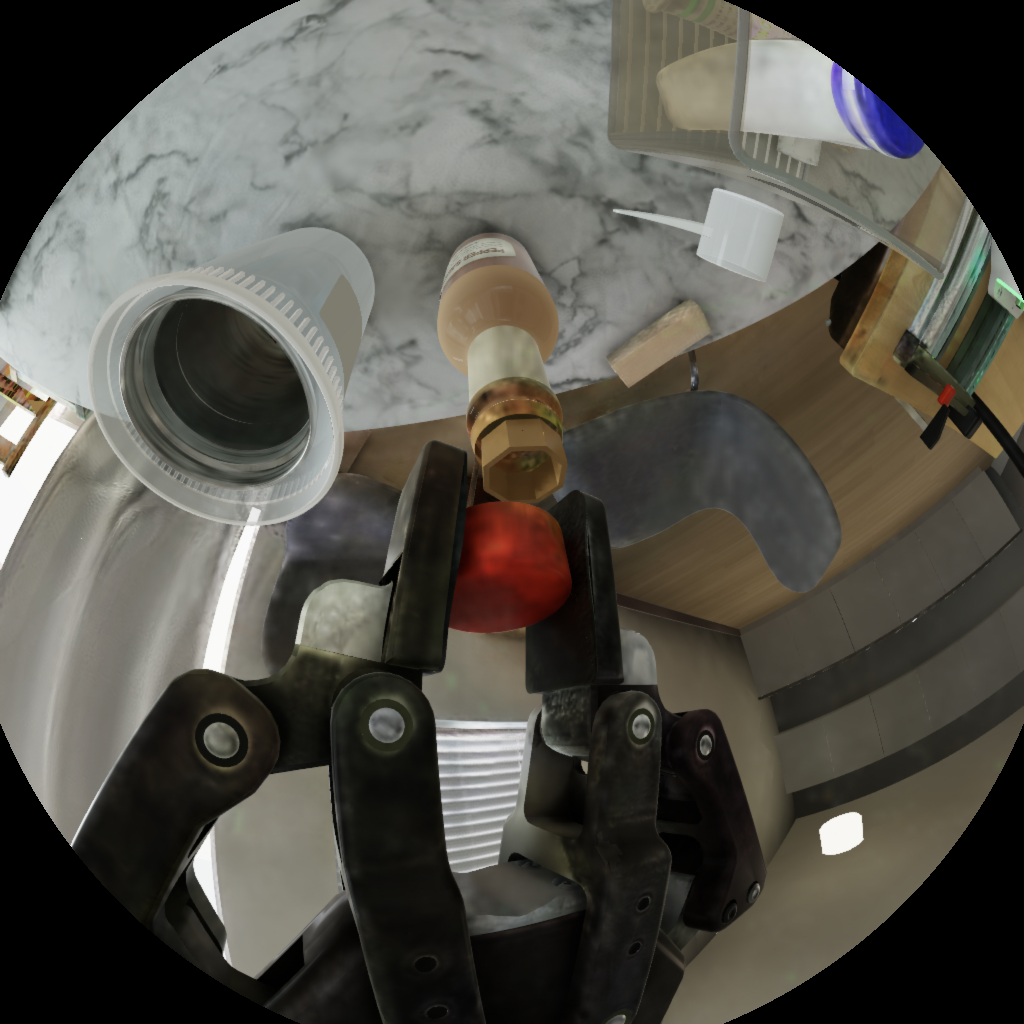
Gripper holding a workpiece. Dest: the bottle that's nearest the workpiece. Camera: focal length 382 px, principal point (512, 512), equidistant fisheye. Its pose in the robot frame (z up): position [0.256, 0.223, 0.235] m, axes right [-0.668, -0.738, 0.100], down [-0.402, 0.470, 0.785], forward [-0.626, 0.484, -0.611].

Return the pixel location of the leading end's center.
(495, 545)
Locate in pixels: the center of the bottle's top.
(525, 477)
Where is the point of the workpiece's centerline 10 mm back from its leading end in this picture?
(501, 588)
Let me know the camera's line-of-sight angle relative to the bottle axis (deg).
47 degrees
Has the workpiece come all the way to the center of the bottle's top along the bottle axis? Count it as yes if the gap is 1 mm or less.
no
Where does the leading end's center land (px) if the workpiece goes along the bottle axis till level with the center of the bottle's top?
(488, 466)
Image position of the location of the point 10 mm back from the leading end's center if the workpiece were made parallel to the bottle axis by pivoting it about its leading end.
(499, 592)
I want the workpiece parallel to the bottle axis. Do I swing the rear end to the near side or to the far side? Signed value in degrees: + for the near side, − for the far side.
-7
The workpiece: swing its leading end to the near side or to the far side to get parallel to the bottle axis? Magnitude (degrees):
near side, 7 degrees
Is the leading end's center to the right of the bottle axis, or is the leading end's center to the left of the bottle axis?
left
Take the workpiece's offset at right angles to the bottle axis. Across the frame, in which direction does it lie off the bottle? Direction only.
left
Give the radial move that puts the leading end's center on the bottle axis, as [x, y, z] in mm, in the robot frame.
[-9.1, -3.4, 0.0]
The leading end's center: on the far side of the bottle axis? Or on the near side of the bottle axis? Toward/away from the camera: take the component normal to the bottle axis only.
near side
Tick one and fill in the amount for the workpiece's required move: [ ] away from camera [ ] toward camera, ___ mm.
Away from camera, 5.2 mm
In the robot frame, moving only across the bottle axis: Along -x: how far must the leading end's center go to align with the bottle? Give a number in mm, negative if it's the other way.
9.1
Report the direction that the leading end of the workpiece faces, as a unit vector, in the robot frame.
[-0.06, 0.11, -0.99]
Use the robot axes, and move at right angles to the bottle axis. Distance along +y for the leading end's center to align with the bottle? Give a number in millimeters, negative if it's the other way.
-3.4
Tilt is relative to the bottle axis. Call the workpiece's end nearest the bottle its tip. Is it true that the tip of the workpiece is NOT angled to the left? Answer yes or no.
no
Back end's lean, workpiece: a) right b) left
a
